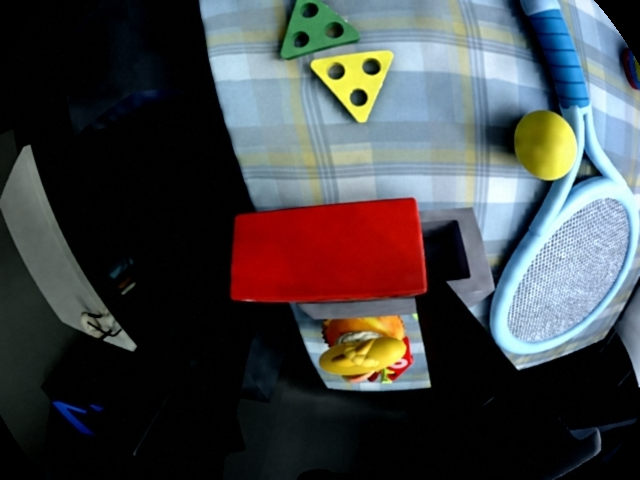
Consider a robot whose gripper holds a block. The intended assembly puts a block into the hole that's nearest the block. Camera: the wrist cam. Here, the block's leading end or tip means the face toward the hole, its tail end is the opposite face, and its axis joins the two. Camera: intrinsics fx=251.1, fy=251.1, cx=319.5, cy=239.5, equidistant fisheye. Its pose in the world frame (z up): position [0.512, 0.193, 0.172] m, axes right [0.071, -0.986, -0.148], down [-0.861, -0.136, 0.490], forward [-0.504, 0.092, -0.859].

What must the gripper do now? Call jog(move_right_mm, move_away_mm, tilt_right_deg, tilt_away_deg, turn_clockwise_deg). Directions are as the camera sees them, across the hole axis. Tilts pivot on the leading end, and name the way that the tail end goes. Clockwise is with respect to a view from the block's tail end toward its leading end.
jog(31.6, 14.0, -1, 14, 0)

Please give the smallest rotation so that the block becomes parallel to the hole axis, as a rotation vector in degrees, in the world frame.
[-4, 13, 1]

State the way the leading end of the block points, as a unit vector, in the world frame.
[-0.68, -0.14, -0.72]

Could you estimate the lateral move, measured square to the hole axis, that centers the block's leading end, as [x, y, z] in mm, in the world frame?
[15.2, -28.6, -12.2]
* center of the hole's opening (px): (404, 252)
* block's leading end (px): (334, 265)
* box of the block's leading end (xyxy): [265, 225, 411, 302]
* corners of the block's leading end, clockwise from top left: (266, 237), (405, 225), (411, 296), (265, 302)
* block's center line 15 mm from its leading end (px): (328, 258)
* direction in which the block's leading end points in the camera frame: [0.20, 0.26, 0.95]
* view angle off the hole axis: 26 deg
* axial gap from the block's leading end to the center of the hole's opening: 24 mm
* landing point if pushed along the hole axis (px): (343, 284)
